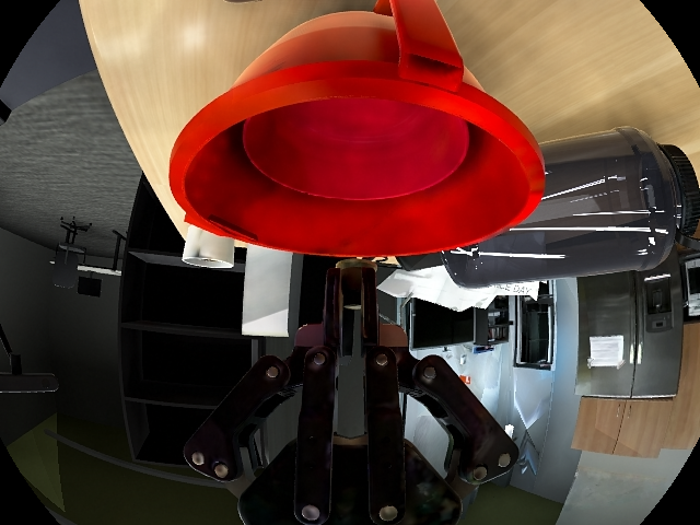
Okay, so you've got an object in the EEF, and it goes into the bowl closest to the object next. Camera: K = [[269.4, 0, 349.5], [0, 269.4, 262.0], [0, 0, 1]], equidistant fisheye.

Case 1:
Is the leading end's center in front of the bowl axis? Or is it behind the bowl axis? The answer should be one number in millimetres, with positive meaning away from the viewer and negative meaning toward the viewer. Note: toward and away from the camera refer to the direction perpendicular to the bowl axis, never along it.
30.6
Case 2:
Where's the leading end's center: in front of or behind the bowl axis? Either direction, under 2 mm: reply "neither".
behind
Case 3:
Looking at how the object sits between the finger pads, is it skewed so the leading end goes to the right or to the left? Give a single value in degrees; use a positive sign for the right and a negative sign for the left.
1
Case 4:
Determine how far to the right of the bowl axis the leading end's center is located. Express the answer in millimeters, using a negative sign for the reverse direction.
0.3
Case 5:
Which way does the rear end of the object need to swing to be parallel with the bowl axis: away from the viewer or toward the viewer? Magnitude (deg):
away, 11°
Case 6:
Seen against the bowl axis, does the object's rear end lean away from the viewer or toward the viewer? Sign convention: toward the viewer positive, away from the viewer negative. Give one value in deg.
11
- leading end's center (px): (356, 266)
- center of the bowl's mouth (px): (356, 220)
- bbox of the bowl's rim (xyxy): [185, 99, 529, 255]
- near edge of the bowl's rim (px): (357, 98)
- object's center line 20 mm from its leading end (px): (355, 305)
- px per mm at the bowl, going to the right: 2.4
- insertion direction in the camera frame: [0.02, -0.98, 0.19]
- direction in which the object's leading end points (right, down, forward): [0.03, -0.93, 0.37]
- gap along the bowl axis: 13.8 mm
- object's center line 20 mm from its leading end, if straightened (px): (355, 305)
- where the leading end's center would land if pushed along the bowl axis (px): (356, 240)
